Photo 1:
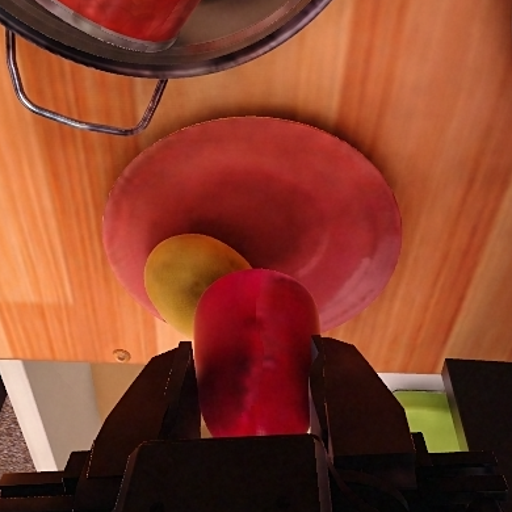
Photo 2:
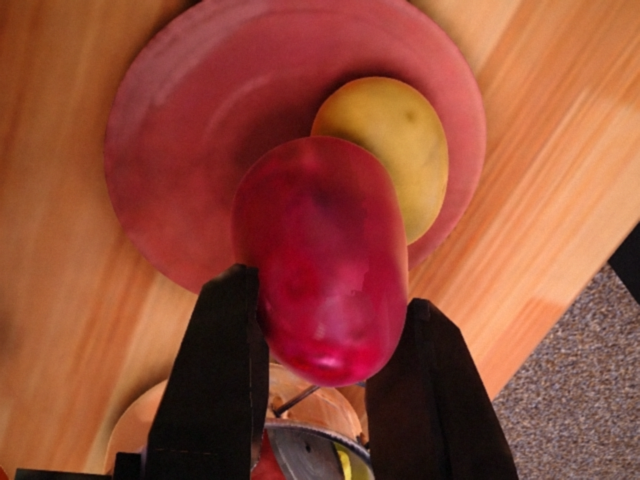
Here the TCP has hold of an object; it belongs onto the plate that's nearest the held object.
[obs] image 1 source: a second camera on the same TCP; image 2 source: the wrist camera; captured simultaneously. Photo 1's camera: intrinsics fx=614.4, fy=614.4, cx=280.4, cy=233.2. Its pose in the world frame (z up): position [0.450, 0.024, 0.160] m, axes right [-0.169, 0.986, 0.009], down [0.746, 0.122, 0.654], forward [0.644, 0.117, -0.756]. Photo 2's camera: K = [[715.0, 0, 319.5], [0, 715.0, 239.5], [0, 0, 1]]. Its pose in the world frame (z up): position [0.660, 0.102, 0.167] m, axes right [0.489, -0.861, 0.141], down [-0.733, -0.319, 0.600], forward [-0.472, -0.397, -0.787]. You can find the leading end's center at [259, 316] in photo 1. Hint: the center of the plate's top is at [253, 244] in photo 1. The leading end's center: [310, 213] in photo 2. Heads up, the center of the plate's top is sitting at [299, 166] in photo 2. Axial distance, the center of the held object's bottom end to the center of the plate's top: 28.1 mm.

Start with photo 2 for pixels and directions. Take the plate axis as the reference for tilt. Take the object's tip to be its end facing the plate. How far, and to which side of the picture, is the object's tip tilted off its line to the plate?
2° to the right
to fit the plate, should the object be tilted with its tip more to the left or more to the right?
left
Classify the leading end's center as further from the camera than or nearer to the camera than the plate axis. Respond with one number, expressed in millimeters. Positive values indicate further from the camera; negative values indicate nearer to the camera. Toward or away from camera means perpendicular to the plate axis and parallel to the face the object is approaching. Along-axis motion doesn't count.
-4.9
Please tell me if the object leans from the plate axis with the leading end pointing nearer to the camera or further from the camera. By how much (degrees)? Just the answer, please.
1° nearer
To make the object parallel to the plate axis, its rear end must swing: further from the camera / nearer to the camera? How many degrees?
1° nearer
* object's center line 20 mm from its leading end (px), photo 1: [260, 370]
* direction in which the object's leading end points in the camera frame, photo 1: [-0.03, -0.63, 0.77]
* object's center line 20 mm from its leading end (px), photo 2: [320, 272]
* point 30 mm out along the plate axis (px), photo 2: [315, 235]
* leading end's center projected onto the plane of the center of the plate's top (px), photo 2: [295, 150]
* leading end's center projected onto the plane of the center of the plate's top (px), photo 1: [261, 253]
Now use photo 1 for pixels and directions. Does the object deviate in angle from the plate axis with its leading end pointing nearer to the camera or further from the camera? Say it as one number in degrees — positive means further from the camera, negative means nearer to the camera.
2
